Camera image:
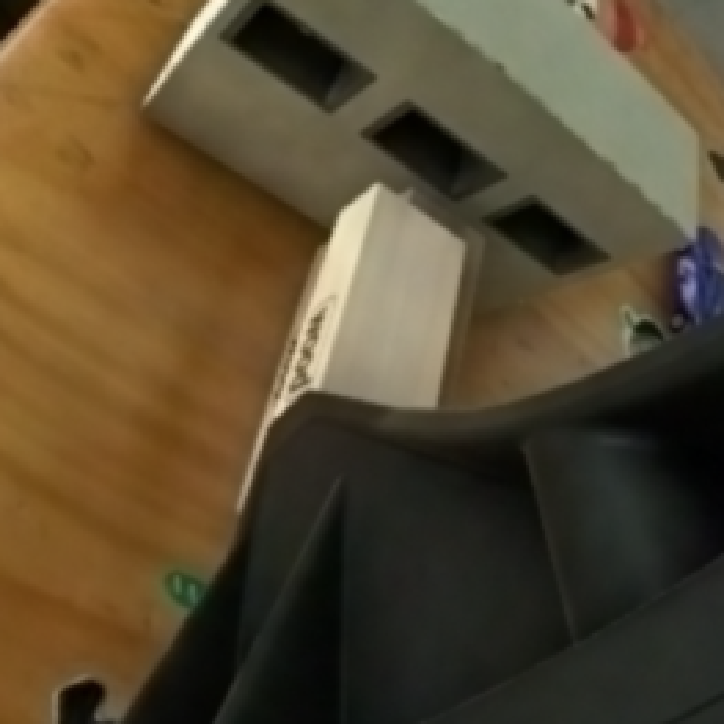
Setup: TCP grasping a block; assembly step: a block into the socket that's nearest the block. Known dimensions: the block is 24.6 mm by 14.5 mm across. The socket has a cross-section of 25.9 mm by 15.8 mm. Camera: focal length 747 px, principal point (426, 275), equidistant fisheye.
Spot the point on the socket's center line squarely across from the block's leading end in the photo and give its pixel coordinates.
(412, 229)
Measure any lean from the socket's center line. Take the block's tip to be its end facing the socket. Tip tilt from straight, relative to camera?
8° away from the camera.
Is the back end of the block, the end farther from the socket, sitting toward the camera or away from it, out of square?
Toward the camera
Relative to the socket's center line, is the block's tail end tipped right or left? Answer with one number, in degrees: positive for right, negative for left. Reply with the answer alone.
1
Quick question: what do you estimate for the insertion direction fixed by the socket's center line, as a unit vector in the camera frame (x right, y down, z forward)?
[0.22, -0.84, 0.49]
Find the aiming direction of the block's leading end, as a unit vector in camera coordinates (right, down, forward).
[0.17, -0.77, 0.61]
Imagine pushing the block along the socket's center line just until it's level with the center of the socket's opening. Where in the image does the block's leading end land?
(425, 152)
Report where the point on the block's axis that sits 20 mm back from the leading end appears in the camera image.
(384, 301)
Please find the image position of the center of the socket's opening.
(433, 154)
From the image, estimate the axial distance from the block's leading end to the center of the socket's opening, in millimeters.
21 mm
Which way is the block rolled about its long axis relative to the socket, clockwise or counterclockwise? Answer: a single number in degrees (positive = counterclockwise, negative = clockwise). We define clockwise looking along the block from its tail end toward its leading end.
2
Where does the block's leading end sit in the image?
(403, 227)
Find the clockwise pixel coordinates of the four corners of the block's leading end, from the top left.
(338, 211), (378, 179), (468, 242), (425, 269)
